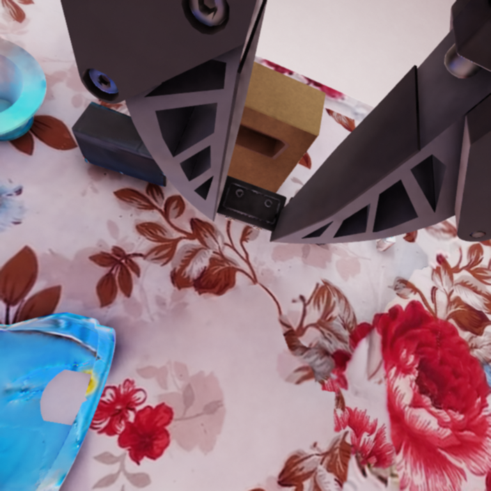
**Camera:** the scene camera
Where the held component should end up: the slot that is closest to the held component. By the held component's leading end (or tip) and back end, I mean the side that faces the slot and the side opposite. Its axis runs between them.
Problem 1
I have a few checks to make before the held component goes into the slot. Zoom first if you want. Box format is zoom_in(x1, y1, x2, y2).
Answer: zoom_in(180, 70, 350, 240)
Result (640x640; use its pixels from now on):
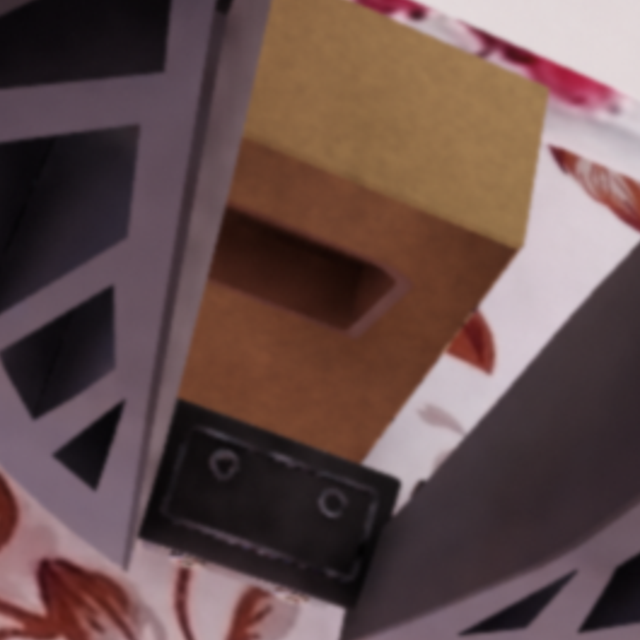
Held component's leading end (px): (280, 449)
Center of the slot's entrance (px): (271, 264)
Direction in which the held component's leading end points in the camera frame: [0.28, -0.95, 0.15]
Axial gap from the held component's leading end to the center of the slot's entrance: 20 mm
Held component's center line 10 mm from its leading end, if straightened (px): (261, 526)
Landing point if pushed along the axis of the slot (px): (316, 308)

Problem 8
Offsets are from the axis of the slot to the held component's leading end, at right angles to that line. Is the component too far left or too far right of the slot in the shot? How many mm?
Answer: Right, 6 mm

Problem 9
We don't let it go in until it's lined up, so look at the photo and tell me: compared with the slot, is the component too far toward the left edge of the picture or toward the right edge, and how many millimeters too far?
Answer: Toward the right edge, 6 mm

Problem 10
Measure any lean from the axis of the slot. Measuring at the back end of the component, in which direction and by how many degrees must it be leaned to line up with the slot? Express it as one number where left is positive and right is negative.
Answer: -2°

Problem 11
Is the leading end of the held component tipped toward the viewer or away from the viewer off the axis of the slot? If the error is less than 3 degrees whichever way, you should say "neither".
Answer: Toward

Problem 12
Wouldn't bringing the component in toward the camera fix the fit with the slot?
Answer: Yes

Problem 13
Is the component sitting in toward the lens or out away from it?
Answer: out
